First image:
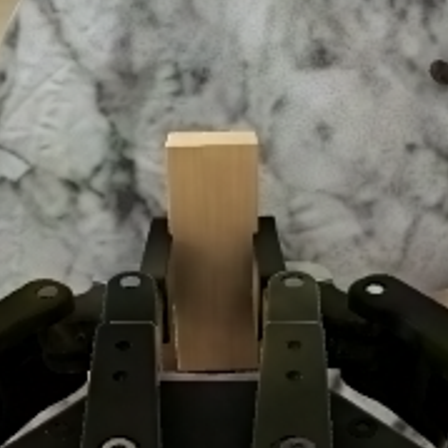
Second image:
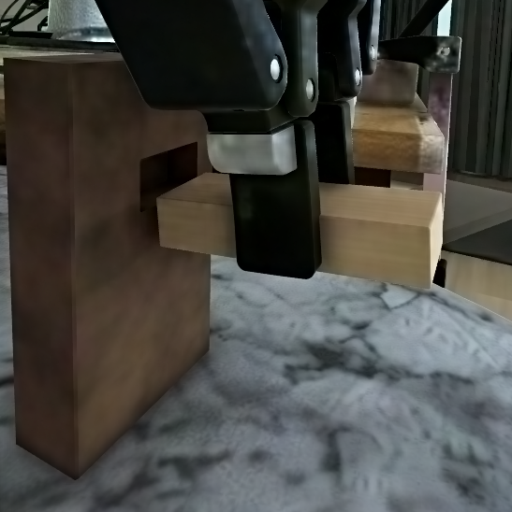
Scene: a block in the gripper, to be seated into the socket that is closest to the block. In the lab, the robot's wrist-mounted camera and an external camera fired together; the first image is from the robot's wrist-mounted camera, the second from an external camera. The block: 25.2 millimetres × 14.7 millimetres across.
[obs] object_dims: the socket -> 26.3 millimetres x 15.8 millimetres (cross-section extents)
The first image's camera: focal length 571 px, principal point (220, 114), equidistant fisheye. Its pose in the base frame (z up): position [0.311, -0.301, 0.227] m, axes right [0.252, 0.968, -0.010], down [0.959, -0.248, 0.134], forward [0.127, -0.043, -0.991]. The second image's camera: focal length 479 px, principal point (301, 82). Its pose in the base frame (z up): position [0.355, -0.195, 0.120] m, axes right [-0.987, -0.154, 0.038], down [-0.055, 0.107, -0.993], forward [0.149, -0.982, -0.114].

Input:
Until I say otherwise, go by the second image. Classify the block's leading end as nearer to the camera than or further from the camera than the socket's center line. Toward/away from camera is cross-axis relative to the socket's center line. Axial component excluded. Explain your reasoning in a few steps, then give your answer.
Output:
The second image: leading end at (184, 206), socket at (170, 174)
The first image: leading end at (217, 357), socket at (215, 386)
Let g be the gap along the axis, d the offset away from the second image's camera, and s the offset downward in the second image
s ≈ 8.5 mm
In the second image it looks 6.3 mm out along the axis: 0.79 g + 0.62 d - 0.02 s = 6.3
In the first image it looks 0.3 mm across the axis (right is positive): -0.91 d + 0.41 s = 0.3
Solving: g = 5.4 mm, d = 3.5 mm
So: Further
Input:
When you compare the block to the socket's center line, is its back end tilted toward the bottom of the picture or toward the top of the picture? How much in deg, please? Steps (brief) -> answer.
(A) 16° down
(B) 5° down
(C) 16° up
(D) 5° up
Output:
Leading end at (184, 206)
50 mm back along its center line: (339, 225)
If it were straight, that would be at (335, 243)
The difference has a component of 18.4 px toward the top of the picture
At about 3.92 px/mm, that's 18.4 / 3.92 = 4.7 mm
Its back end leans asin(4.7 / 50) = 5° that way, so its leading end points toward the bottom of the picture
So: D
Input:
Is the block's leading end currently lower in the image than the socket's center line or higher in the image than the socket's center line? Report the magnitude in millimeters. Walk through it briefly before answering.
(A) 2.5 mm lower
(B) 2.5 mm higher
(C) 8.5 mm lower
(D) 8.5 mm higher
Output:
Leading end at (184, 206), socket at (170, 174)
Gap along the axis ≈ 5.5 mm
Pushed straight in, it lands at (169, 203)
Its miss has a component of 28.4 px toward the bottom of the picture
Scale that way ≈ 3.33 px/mm
Offset = 28.4 / 3.33 = 8.5 mm
So: C
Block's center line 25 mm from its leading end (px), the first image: (215, 294)
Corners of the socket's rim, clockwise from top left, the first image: (176, 371), (255, 374), (258, 401), (172, 398)
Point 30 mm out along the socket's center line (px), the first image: (218, 305)
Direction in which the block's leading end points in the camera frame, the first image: [0.02, 0.98, 0.21]
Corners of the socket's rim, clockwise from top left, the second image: (139, 159), (197, 141), (196, 186), (139, 212)
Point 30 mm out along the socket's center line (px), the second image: (254, 191)
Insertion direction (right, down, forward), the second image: [-0.90, -0.08, 0.42]
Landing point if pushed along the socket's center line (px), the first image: (217, 371)
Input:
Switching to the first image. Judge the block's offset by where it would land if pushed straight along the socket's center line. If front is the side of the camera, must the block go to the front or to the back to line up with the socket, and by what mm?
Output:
To the front, 9.2 mm.
